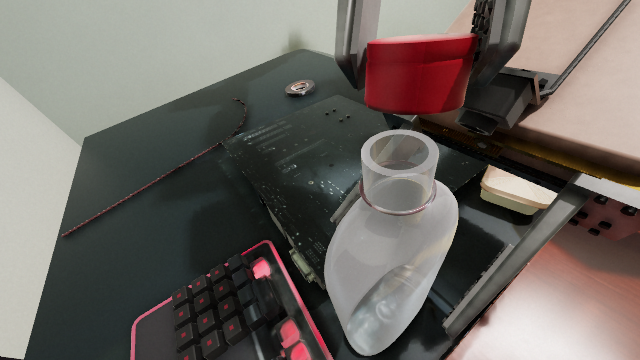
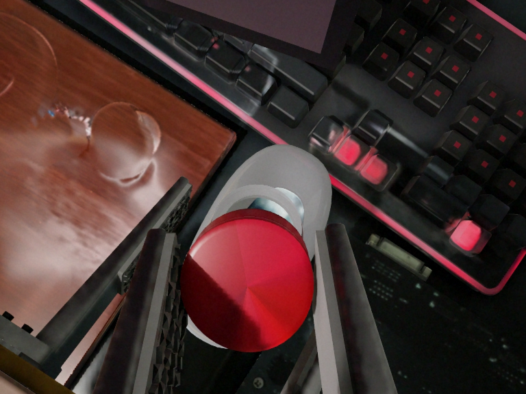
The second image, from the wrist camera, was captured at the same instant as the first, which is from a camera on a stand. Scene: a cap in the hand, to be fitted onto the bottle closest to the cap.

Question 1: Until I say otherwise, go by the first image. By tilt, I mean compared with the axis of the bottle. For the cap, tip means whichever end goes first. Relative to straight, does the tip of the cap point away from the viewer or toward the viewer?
toward

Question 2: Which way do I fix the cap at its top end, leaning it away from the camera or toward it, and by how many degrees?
Toward the camera, 13°

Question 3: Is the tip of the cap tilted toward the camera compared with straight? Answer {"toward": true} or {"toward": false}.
{"toward": true}

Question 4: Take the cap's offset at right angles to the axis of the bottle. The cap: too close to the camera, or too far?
Too far

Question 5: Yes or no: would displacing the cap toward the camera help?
Yes

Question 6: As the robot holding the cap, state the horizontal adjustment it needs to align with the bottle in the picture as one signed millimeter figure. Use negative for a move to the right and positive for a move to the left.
+3 mm

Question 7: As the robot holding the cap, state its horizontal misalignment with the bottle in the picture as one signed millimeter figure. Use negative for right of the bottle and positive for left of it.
-3 mm

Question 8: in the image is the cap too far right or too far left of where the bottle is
too far right

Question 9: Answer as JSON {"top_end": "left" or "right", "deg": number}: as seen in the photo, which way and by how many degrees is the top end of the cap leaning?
{"top_end": "right", "deg": 3}
